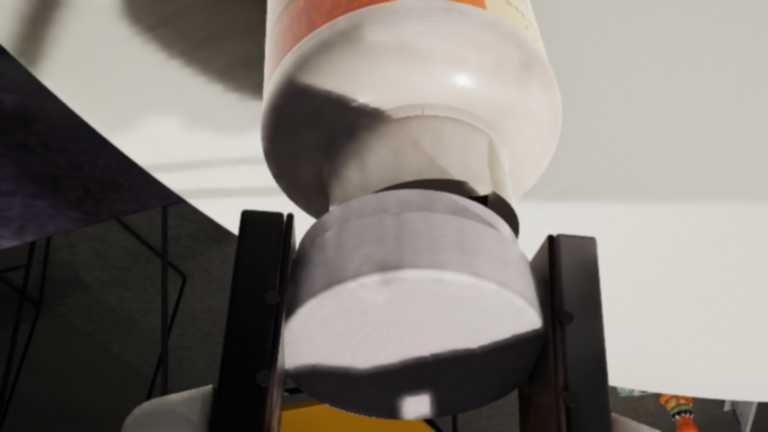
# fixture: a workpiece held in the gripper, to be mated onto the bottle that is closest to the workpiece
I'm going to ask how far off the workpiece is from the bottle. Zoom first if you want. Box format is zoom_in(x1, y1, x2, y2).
zoom_in(200, 2, 630, 432)
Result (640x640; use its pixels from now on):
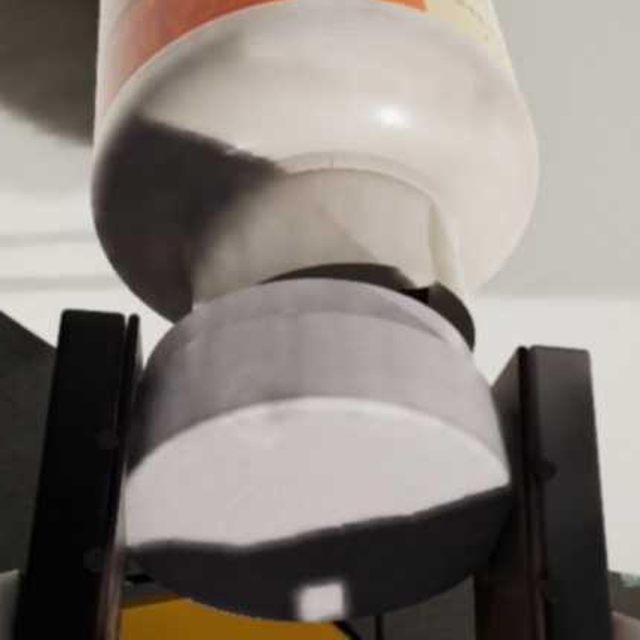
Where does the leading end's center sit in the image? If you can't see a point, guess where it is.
[309, 397]
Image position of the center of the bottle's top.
[335, 356]
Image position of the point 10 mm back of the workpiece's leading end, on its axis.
[312, 473]
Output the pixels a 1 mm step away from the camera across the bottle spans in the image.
5.2
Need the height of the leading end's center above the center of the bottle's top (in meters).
0.0067
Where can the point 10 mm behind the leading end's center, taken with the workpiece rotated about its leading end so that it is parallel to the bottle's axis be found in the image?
[317, 476]
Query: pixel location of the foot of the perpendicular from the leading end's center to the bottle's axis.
[341, 405]
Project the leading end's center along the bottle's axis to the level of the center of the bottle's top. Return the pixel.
[303, 347]
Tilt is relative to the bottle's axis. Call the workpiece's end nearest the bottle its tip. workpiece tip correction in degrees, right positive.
-3
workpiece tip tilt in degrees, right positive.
3
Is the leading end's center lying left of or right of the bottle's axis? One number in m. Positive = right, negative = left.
-0.0034
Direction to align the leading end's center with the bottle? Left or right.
Right
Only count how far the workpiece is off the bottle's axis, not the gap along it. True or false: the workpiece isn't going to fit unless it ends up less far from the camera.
False
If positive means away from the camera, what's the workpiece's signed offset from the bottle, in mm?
-2.3 mm
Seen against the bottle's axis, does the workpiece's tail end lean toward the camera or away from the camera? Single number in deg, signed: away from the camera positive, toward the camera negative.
-4
